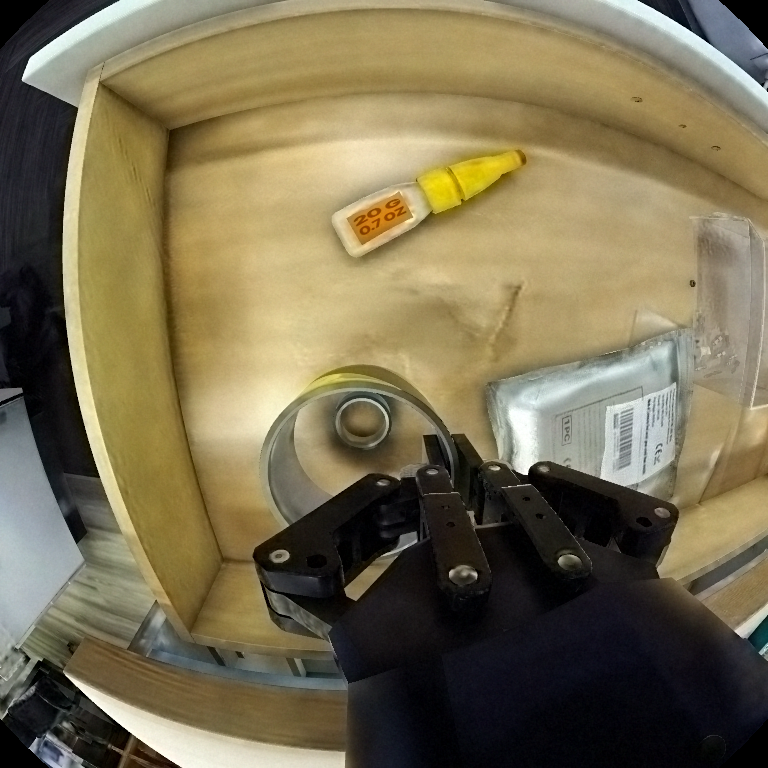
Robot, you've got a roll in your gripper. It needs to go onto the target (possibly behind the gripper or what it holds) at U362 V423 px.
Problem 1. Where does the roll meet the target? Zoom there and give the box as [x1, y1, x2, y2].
[230, 310, 480, 560]
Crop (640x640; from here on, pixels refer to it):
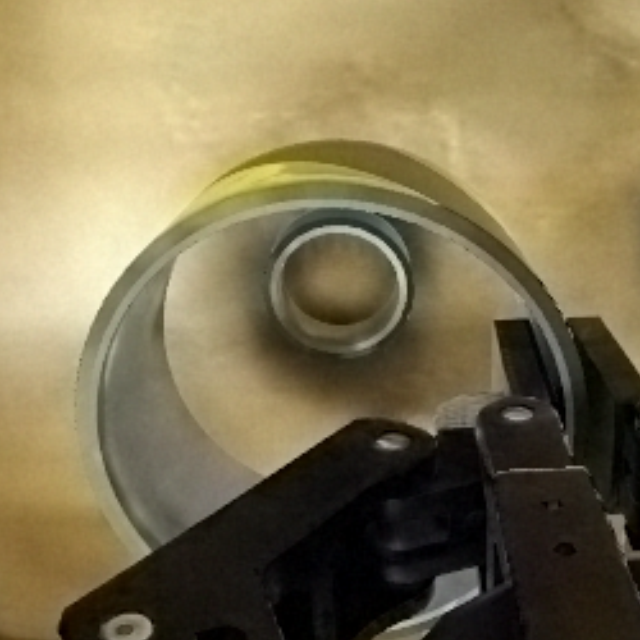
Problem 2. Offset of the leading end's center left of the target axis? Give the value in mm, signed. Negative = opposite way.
-1.1
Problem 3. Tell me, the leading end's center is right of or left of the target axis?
right
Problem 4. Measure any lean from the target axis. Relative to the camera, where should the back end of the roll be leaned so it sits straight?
Away from the camera
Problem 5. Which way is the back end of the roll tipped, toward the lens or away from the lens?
Toward the lens
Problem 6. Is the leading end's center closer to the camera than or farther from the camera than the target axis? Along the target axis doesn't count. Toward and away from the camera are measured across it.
farther
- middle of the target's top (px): (338, 290)
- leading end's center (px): (339, 336)
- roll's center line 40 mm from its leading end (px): (332, 411)
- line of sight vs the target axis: 21 deg
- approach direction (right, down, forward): [-0.03, -0.25, 0.97]
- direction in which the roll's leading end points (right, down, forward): [-0.02, -0.17, 0.98]
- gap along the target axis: 11.0 mm
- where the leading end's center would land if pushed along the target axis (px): (341, 316)
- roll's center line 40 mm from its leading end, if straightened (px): (333, 428)
